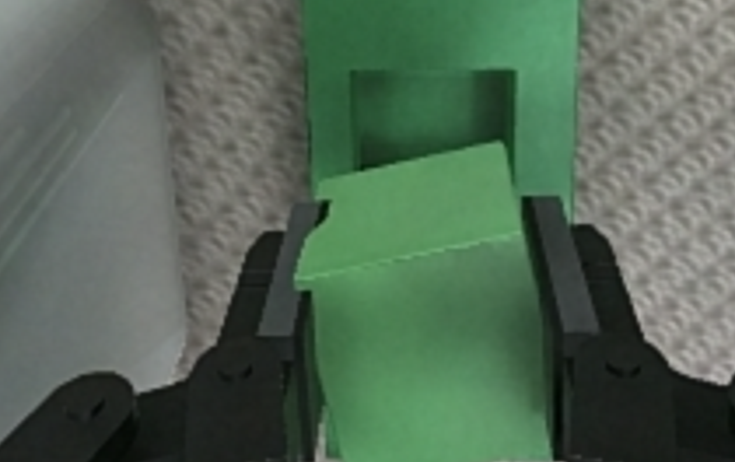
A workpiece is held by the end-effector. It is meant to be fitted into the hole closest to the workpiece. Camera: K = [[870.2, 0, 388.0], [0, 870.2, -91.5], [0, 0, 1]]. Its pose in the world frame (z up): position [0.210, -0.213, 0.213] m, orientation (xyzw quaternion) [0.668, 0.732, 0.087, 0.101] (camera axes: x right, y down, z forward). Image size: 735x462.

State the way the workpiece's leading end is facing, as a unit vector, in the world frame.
[0.14, 0.02, -0.99]
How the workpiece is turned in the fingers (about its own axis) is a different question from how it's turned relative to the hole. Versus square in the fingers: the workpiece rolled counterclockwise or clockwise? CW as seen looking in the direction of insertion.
counterclockwise
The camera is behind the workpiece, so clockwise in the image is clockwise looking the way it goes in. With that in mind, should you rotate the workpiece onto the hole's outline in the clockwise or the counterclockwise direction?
Rotate it in the clockwise direction.
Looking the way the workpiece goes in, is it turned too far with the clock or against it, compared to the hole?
Against it
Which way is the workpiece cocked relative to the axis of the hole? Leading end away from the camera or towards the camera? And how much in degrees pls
away, 8°
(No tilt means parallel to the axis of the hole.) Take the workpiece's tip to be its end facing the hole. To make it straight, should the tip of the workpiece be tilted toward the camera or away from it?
The tip should be tilted 8° toward the camera.
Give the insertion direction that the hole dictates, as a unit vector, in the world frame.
[0.00, 0.00, -1.00]
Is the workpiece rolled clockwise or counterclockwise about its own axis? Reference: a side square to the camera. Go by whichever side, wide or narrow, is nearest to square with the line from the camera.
counterclockwise
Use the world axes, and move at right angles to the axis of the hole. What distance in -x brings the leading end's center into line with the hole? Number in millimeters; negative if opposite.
+2
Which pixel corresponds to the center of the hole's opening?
[433, 144]
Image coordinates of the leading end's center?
[432, 245]
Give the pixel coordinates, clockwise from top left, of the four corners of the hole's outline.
[348, 69], [516, 68], [514, 215], [354, 215]
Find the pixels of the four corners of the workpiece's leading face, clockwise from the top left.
[319, 178], [502, 138], [544, 312], [364, 349]
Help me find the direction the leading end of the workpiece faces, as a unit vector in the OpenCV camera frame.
[0.04, -0.12, 0.99]
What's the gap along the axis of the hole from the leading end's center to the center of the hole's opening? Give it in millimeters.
34 mm
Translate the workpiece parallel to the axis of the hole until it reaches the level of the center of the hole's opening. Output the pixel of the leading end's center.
[430, 152]
